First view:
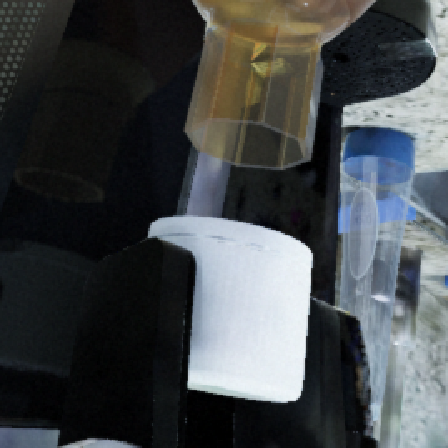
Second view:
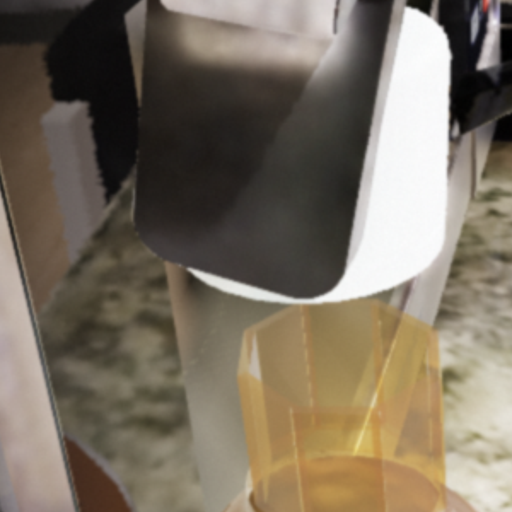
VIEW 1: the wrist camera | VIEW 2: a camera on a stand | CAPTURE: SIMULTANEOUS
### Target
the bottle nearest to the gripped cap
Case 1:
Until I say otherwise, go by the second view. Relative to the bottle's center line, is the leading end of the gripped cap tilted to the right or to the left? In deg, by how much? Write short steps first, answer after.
Leading end at (304, 233)
10 mm back along its center line: (298, 159)
If it were straight, that would be at (297, 159)
The difference has a component of 1.1 px to the right
At about 9.07 px/mm, that's 1.1 / 9.07 = 0.1 mm
Its rear end leans asin(0.1 / 10) = 1° that way, so its leading end points to the left
Answer: 1° left

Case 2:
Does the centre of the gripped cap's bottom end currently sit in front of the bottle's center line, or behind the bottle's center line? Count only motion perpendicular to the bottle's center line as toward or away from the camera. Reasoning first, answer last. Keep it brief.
The second view: leading end at (304, 233), bottle at (336, 352)
The first view: leading end at (230, 241), bottle at (248, 145)
Let g be the gap along the axis, d the offset away from the second view's camera, and s the offset to the right in the second view
s ≈ -2.4 mm
In the second view it looks 14.2 mm out along the axis: 0.8 g + 0.6 d + 0.01 s = 14.2
In the first view it looks 0.1 mm across the axis (right is positive): -0.91 d + 0.42 s = 0.1
Solving: g = 18.7 mm, d = -1.2 mm
Answer: In front

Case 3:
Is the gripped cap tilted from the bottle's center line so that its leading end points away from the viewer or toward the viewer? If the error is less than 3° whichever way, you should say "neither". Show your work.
Leading end at (304, 233)
10 mm back along its center line: (298, 159)
If it were straight, that would be at (297, 159)
The difference has a component of 0.3 px away from the viewer
At about 3.9 px/mm, that's 0.3 / 3.9 = 0.1 mm
Its rear end leans asin(0.1 / 10) = 1° that way, so its leading end points toward the viewer
Answer: neither
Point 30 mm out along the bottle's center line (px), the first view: (219, 302)
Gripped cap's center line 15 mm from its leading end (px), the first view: (215, 325)
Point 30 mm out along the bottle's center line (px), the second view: (317, 141)
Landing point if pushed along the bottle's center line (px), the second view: (317, 358)
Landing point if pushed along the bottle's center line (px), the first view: (247, 150)

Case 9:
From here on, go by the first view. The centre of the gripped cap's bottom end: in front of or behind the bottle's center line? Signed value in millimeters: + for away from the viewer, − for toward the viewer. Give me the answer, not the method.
+2.7

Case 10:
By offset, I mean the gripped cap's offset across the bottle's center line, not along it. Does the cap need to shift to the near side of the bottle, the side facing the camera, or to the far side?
near

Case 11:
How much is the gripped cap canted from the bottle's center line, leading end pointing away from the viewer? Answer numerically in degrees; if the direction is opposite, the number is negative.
+1
